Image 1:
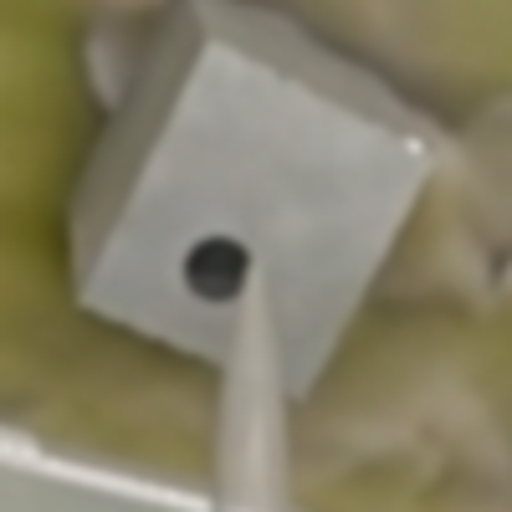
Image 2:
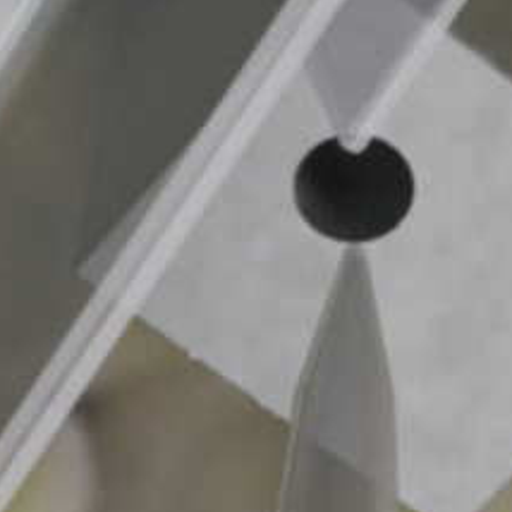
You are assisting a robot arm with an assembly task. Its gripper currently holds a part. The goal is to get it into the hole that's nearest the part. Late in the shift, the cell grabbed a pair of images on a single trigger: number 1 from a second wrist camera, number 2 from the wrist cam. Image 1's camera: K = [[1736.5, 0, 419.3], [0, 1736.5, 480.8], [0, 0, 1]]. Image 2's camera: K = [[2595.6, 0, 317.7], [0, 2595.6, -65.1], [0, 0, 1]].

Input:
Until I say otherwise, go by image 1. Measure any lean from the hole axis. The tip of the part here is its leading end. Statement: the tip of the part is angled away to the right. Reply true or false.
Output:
true

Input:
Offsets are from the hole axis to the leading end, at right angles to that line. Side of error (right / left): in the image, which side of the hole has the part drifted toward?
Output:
Right

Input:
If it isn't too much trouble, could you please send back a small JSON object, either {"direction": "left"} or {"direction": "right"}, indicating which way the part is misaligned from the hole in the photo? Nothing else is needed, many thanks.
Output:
{"direction": "right"}
